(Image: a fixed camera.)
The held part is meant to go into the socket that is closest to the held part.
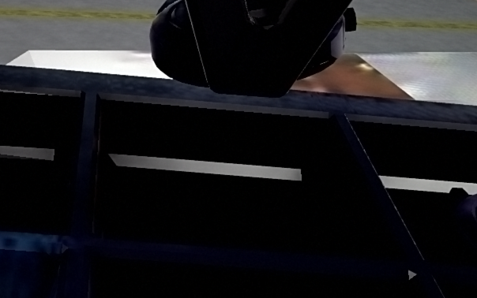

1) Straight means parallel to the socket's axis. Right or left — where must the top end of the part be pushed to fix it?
It must be pushed to the right.
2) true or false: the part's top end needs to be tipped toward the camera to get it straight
false
